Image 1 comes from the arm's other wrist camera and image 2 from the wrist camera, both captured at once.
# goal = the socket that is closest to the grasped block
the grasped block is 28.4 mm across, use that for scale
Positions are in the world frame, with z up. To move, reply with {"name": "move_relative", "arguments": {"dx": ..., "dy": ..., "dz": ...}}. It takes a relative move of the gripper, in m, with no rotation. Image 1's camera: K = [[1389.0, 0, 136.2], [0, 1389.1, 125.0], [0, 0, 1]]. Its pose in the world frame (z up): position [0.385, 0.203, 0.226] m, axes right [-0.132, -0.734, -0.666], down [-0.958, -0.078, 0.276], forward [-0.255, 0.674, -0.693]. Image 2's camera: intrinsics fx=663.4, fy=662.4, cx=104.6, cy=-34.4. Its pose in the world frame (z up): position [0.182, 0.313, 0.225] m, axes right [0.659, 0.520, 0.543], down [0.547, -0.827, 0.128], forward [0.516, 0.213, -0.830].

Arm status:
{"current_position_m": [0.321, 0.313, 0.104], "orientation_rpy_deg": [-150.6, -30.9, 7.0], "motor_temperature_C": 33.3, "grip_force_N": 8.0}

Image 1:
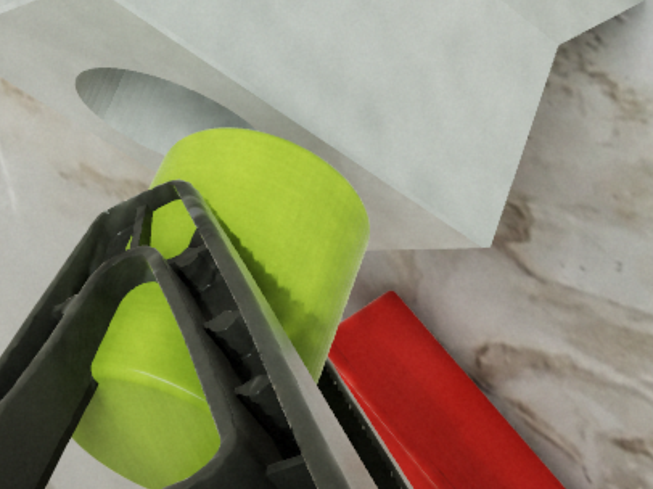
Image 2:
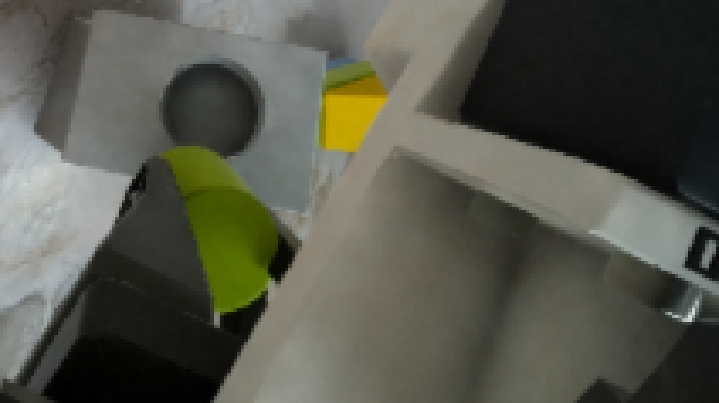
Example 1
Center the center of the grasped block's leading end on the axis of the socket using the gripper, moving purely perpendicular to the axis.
{"name": "move_relative", "arguments": {"dx": -0.004, "dy": 0.026, "dz": -0.004}}
